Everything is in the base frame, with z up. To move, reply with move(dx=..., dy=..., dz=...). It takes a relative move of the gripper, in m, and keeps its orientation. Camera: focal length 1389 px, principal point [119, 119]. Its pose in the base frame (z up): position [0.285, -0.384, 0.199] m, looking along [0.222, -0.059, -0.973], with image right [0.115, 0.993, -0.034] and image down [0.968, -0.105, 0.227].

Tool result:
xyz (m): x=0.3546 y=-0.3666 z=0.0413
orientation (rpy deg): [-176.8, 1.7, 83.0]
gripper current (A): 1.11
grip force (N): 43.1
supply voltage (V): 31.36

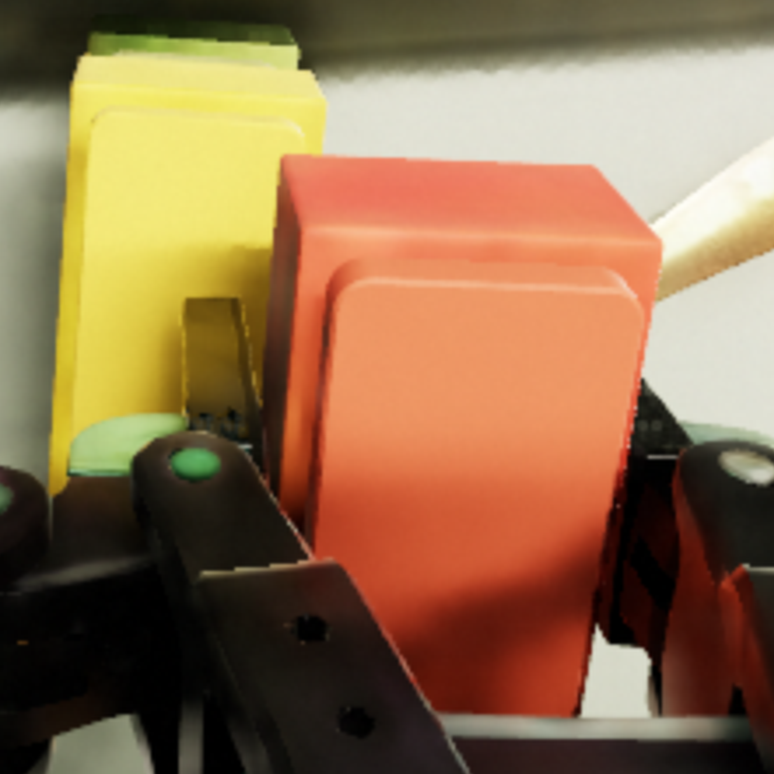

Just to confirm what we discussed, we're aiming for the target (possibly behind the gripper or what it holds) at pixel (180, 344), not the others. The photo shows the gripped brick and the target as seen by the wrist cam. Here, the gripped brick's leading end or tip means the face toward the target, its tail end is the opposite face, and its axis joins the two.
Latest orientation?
[-176.8, 1.7, 83.0]
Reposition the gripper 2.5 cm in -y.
move(dx=0.0000, dy=-0.0250, dz=0.0000)
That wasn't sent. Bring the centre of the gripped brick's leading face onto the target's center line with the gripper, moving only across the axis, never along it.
move(dx=-0.0023, dy=-0.0238, dz=0.0000)
